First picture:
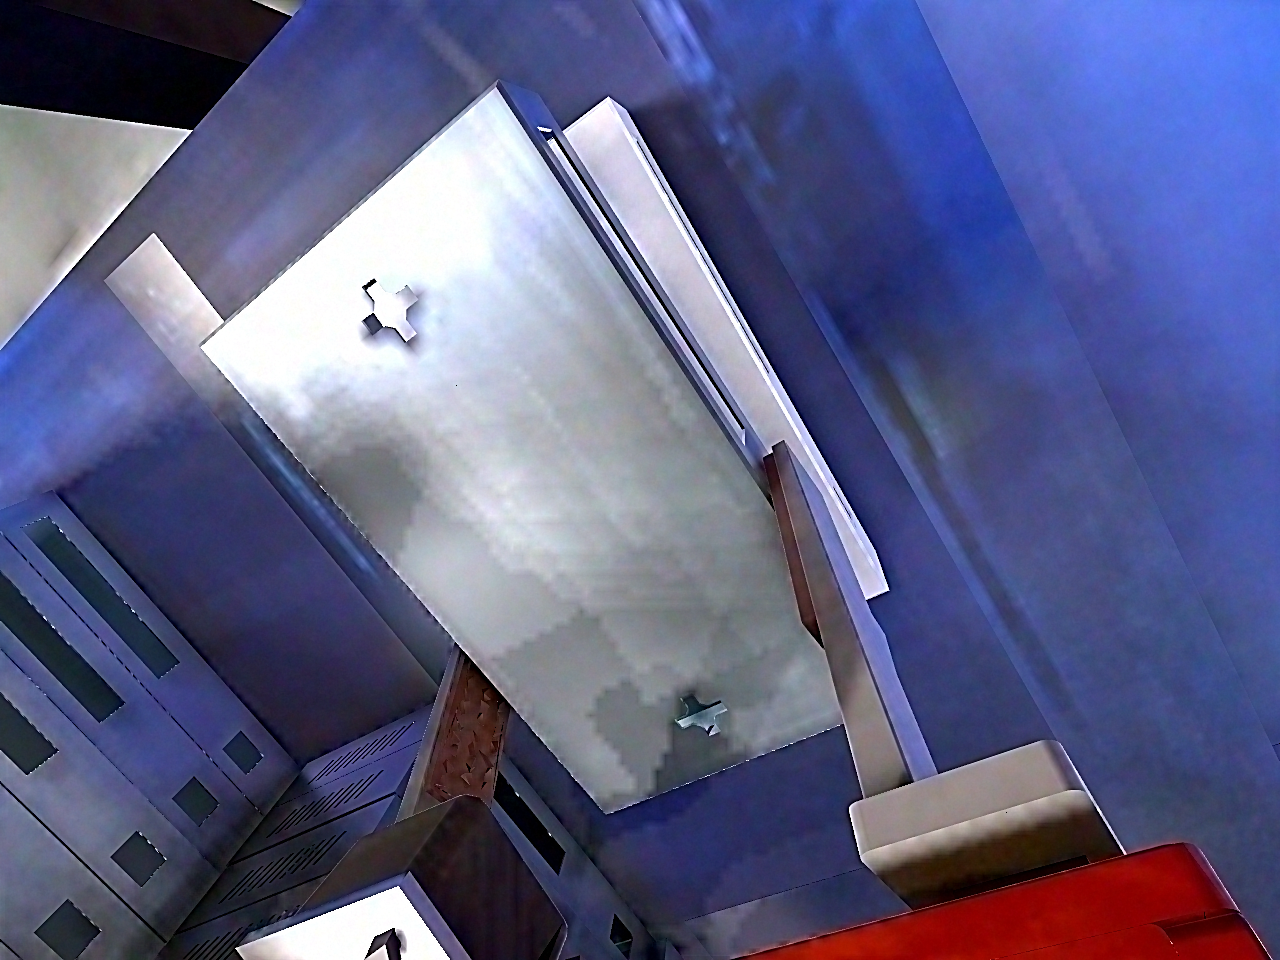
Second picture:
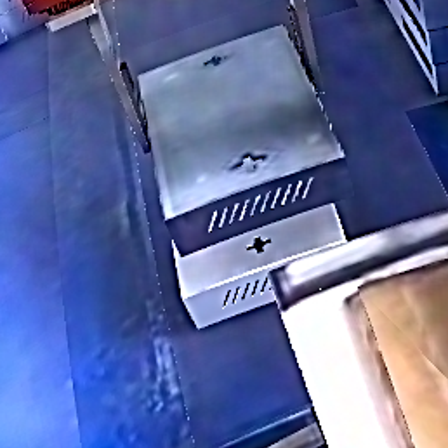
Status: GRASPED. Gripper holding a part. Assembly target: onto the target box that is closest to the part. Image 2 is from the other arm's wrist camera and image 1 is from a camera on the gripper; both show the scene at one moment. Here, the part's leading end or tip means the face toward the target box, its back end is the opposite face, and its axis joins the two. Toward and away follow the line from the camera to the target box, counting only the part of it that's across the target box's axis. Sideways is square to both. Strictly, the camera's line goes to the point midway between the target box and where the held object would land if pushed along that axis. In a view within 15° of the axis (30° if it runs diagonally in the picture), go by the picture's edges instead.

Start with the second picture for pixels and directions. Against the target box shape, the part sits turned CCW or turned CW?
CCW
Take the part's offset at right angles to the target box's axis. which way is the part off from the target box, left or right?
right
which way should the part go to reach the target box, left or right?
left
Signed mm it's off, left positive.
-7 mm
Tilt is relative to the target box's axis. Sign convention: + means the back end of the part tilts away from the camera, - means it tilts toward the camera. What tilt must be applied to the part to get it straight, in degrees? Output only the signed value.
-2.4
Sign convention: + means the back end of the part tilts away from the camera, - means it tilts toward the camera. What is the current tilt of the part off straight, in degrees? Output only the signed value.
+2.4
